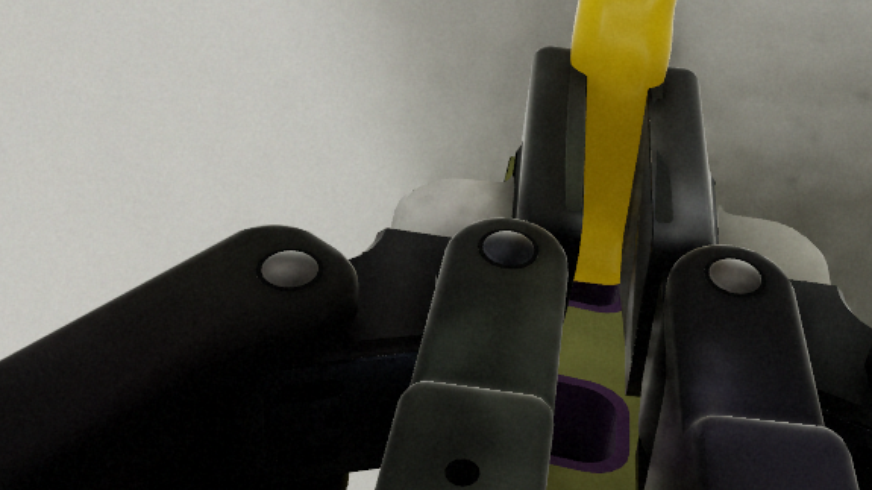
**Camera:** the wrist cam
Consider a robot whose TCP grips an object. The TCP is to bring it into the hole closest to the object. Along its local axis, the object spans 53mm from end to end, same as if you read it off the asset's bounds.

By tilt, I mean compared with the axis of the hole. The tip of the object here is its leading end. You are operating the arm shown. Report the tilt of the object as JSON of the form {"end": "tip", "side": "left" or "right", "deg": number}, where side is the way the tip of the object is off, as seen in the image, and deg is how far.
{"end": "tip", "side": "right", "deg": 5}
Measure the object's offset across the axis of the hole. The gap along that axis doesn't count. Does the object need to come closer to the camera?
Yes.
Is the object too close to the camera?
No.
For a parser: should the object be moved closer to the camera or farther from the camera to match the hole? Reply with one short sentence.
It should be moved closer to the camera.
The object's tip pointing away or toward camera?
away
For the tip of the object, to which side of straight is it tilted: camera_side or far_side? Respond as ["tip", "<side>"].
["tip", "far_side"]
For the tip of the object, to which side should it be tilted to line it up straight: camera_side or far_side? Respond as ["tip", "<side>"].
["tip", "camera_side"]
